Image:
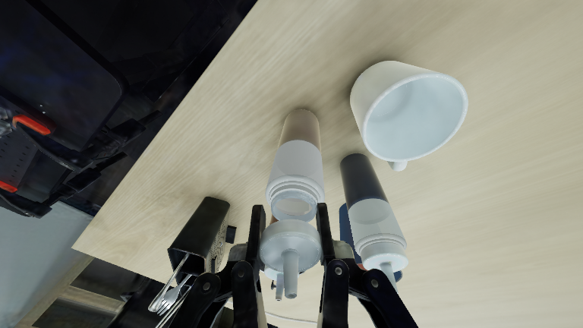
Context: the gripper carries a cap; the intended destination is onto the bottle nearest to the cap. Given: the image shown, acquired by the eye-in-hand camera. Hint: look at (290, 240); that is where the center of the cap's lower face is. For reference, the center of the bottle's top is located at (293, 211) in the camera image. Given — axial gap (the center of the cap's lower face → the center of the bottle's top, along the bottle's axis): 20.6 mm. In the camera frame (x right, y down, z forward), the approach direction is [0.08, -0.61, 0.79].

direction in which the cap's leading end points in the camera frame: [-0.01, -0.47, 0.88]
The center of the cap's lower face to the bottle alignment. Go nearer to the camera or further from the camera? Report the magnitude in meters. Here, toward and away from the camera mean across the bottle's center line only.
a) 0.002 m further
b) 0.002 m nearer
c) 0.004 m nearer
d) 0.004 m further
c
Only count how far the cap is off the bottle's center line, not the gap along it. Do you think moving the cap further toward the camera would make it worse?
No
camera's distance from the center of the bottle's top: 14.0 cm
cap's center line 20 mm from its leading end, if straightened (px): (287, 272)
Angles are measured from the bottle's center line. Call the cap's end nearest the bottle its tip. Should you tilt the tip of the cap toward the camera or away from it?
toward
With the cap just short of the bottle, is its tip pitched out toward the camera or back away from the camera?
Back away from the camera
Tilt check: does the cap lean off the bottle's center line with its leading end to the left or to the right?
left
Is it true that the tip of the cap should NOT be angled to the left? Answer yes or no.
yes
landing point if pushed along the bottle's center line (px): (292, 215)
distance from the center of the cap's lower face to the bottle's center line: 0.004 m
